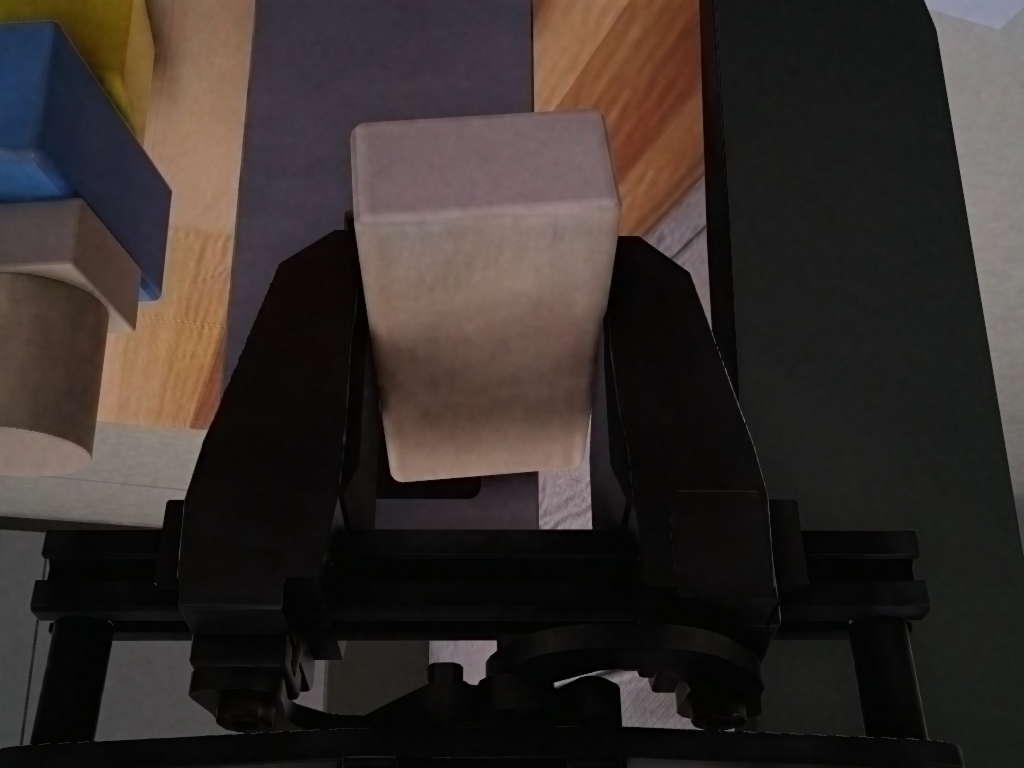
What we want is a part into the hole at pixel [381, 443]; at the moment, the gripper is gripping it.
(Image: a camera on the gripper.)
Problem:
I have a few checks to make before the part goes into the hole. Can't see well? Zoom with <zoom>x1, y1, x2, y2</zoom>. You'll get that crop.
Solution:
<zoom>300, 80, 930, 710</zoom>
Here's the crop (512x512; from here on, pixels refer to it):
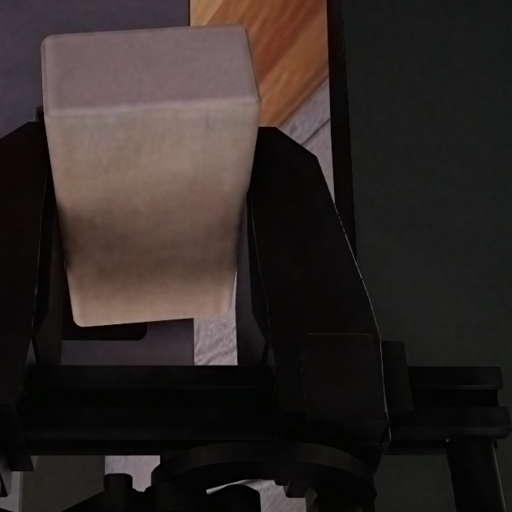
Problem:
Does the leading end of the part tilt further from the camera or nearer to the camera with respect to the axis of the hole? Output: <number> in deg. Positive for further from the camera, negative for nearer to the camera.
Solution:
-10
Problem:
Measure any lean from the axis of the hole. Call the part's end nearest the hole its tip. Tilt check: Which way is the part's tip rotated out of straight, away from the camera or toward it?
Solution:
The tip is rotated 10° toward the camera.
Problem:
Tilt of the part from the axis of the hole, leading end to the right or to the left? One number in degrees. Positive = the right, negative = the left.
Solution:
-1
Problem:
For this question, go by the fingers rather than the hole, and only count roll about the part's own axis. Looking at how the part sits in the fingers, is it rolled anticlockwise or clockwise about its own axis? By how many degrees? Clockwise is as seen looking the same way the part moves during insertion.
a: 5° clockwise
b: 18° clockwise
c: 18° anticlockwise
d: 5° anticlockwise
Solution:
d
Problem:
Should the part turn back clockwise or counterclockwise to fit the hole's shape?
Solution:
clockwise
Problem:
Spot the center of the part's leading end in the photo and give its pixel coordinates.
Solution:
(149, 287)
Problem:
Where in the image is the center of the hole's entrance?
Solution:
(66, 295)
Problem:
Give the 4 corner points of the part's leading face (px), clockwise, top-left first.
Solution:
(70, 258), (220, 246), (231, 317), (74, 330)
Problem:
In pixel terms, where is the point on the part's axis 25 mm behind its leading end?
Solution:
(149, 214)
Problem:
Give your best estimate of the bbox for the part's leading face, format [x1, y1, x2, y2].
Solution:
[70, 246, 231, 330]
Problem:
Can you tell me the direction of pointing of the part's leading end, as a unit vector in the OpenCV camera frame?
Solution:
[-0.02, 0.52, 0.85]
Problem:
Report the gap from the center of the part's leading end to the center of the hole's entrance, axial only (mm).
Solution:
2.2 mm
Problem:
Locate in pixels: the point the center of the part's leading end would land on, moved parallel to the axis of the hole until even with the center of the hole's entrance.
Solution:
(149, 291)
